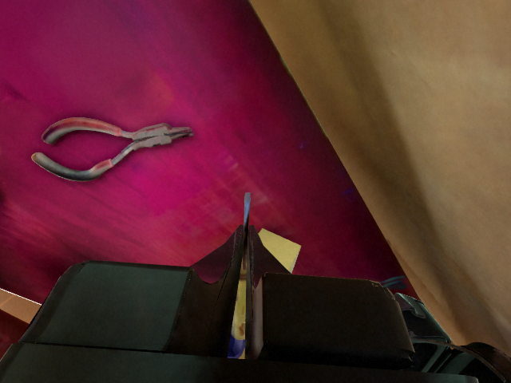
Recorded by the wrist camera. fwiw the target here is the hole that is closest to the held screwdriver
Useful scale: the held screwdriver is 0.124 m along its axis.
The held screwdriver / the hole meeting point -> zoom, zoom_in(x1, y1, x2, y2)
zoom_in(180, 260, 290, 370)
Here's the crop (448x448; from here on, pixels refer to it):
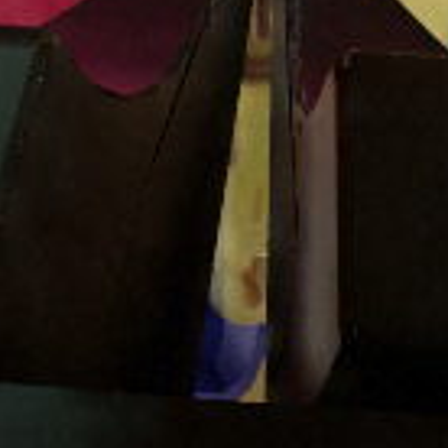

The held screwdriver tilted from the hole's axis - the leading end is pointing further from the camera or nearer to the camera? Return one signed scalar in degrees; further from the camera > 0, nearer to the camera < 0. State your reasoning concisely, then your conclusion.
If it were straight, the held screwdriver would be seen about 28° from end-on
It's seen about 32° from end-on
Its back end leans 32 - 28 = 4° further from the camera, so its leading end points nearer to the camera
So: -4

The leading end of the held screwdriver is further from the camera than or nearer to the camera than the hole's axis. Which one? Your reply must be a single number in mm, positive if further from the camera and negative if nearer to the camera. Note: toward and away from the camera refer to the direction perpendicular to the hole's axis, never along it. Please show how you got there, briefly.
Leading end at [248, 284], hole at [195, 323]
Gap along the axis ≈ 1.7 mm
Pushed straight in, it lands at [247, 288]
Its miss has a component of 45.4 px further from the camera
Scale that way ≈ 5.42 px/mm
Offset = 45.4 / 5.42 = 8.4 mm
So: 8.4

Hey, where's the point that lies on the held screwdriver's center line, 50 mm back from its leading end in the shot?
[257, 105]

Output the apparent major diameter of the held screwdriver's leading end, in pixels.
89 px

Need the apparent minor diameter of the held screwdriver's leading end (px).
85 px

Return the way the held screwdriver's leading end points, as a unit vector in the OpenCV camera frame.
[-0.06, 0.88, 0.48]

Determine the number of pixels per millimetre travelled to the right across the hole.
5.3

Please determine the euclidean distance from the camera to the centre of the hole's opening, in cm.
21.8 cm

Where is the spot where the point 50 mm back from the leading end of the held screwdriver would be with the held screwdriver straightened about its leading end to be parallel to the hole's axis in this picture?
[283, 124]
